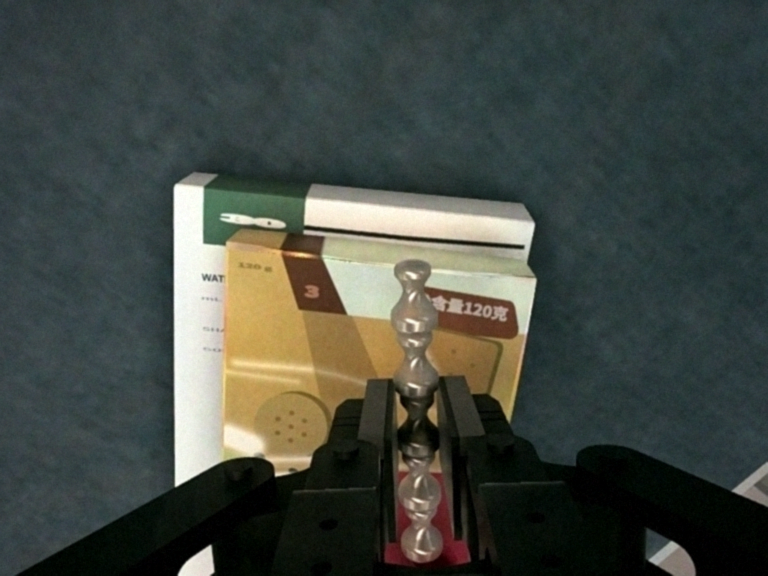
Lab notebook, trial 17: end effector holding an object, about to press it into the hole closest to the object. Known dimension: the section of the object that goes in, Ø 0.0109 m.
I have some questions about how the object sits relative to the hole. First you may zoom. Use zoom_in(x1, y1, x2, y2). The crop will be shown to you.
zoom_in(300, 376, 500, 576)
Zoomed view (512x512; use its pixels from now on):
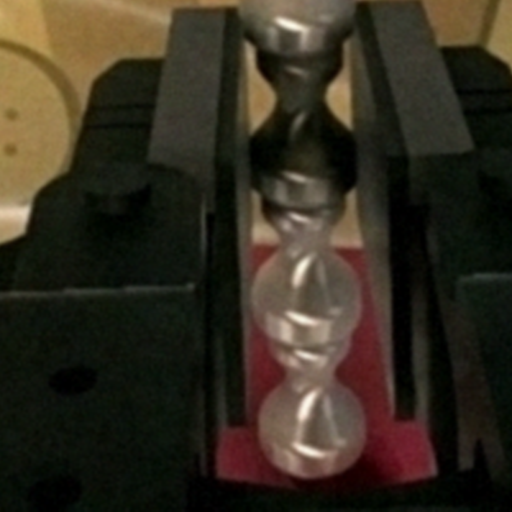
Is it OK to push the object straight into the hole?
Not yet. Swing the object's rear end 8° right, pivoting on its leading end. Shift the object 0.36 cm right. Then slide it straight in.
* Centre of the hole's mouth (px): (344, 466)
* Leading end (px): (312, 444)
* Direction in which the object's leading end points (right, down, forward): [0.05, 0.94, 0.33]
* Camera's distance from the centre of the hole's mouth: 18.4 cm
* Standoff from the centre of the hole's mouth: 0.23 cm
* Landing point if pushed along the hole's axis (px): (310, 461)
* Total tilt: 8°
